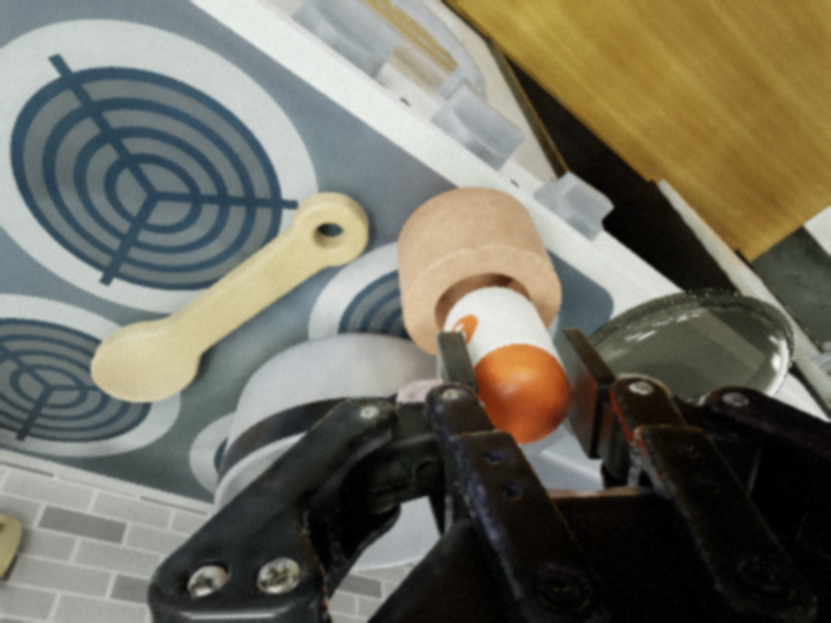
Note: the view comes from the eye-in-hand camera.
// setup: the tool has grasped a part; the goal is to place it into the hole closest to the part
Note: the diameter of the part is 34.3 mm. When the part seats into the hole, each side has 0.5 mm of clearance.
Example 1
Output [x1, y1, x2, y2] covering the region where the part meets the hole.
[220, 180, 640, 600]
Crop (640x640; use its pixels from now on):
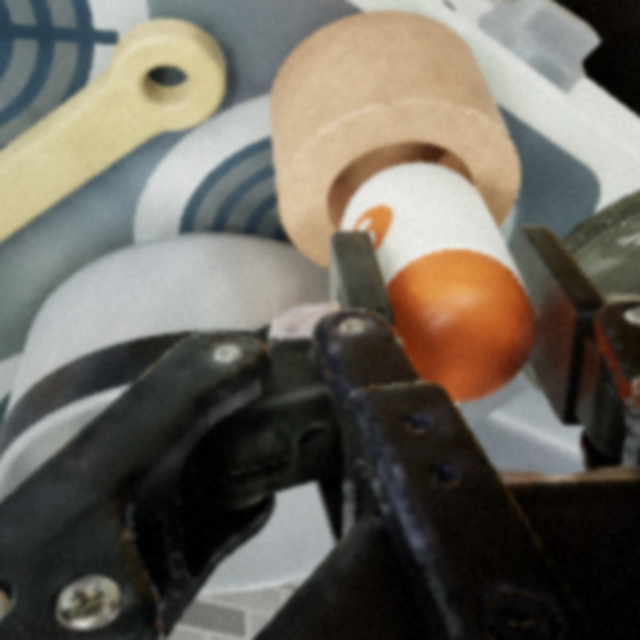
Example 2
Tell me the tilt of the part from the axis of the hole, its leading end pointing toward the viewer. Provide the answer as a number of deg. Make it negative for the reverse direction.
-24
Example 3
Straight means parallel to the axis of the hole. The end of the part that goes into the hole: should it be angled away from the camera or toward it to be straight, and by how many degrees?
Toward the camera, 24°
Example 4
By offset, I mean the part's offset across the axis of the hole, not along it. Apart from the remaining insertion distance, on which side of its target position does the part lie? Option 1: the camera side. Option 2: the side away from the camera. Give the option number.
2
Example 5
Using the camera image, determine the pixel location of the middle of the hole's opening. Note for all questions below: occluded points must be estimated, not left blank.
(400, 199)
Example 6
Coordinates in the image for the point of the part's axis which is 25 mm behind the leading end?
(432, 273)
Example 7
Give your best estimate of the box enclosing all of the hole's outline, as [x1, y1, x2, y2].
[326, 141, 473, 250]
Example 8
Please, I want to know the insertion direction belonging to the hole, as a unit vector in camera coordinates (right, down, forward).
[-0.08, -0.68, 0.73]
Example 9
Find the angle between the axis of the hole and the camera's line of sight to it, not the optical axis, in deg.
44
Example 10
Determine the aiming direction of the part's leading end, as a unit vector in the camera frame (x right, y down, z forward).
[-0.03, -0.33, 0.94]
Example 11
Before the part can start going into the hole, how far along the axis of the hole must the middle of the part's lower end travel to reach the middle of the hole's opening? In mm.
7.7 mm
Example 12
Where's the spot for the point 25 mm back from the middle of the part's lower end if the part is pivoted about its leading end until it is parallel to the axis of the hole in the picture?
(434, 312)
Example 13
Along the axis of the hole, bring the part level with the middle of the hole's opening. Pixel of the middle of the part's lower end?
(407, 207)
